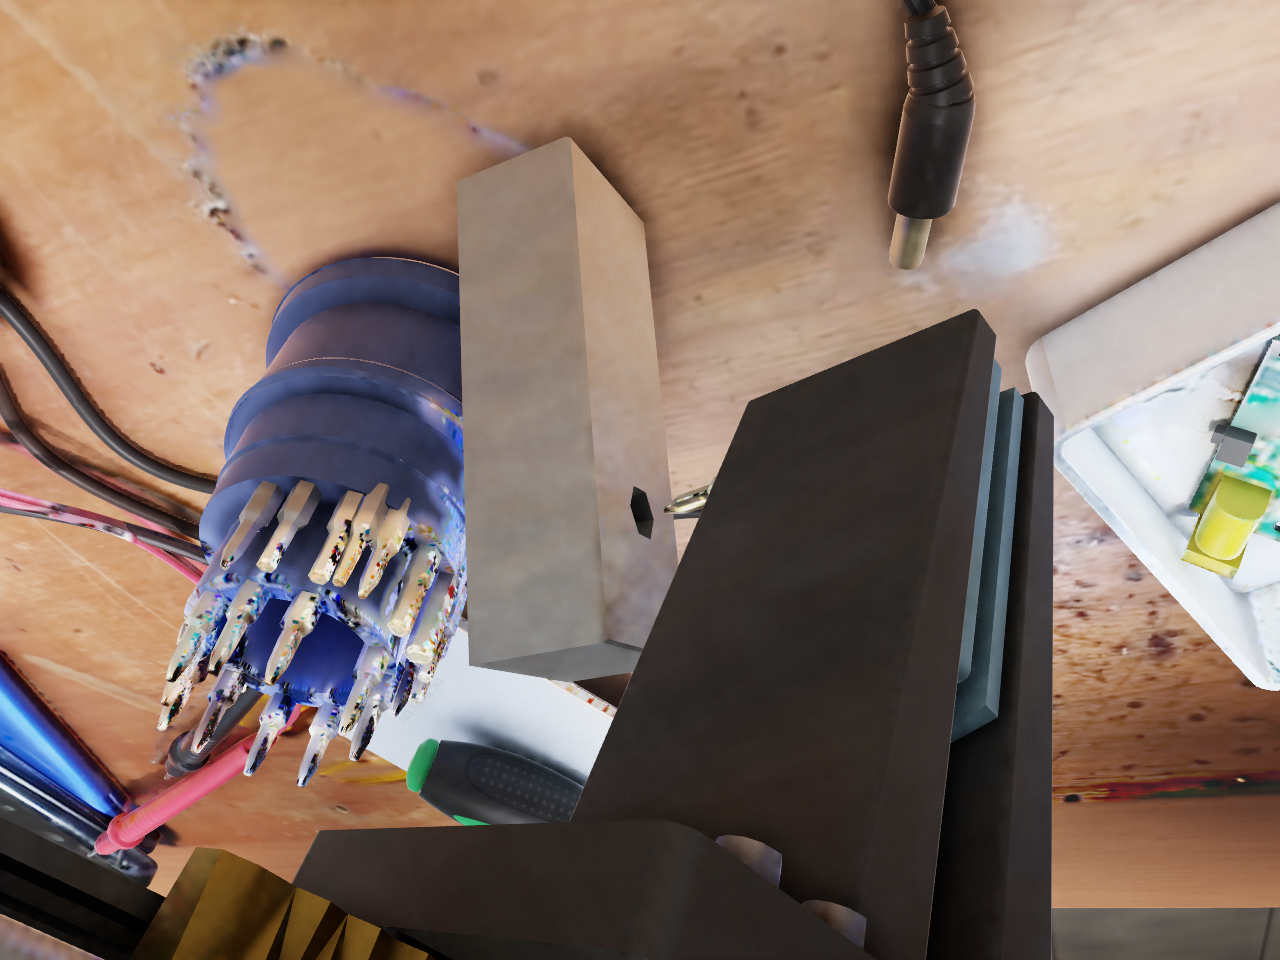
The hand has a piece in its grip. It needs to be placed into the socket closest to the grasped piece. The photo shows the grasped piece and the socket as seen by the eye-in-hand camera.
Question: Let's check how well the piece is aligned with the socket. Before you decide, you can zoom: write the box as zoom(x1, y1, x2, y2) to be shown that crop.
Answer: zoom(600, 450, 730, 580)
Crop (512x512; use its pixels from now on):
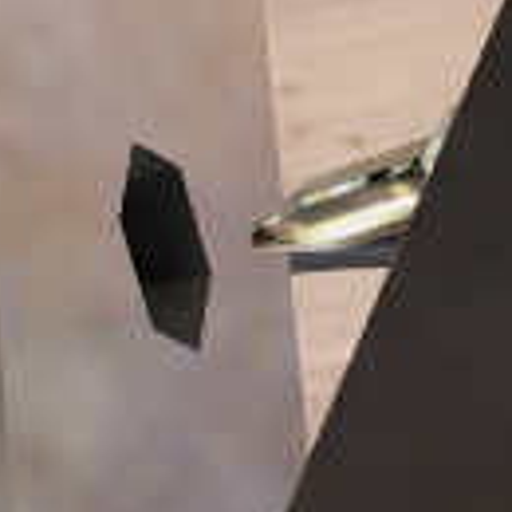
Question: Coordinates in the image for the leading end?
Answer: [256, 239]
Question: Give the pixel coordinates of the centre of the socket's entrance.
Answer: [166, 247]
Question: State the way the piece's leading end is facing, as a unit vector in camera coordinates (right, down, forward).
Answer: [-0.69, 0.28, 0.66]
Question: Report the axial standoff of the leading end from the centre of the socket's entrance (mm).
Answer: 3.0
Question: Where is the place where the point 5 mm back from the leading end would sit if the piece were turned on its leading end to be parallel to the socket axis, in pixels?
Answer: [387, 209]
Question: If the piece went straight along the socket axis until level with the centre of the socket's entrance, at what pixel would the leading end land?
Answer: [179, 256]
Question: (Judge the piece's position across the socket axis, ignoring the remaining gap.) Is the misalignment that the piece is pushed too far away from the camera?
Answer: Yes
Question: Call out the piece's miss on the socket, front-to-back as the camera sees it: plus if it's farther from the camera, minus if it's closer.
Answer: +1.0 mm
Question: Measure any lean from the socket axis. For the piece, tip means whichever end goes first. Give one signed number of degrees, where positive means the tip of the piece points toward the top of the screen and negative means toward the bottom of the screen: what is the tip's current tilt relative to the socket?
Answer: -5
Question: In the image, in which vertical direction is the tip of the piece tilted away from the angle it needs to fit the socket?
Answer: Down
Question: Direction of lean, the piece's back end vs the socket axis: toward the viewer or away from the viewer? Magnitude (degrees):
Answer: 20 degrees toward
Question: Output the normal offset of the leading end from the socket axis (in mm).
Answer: 1.1
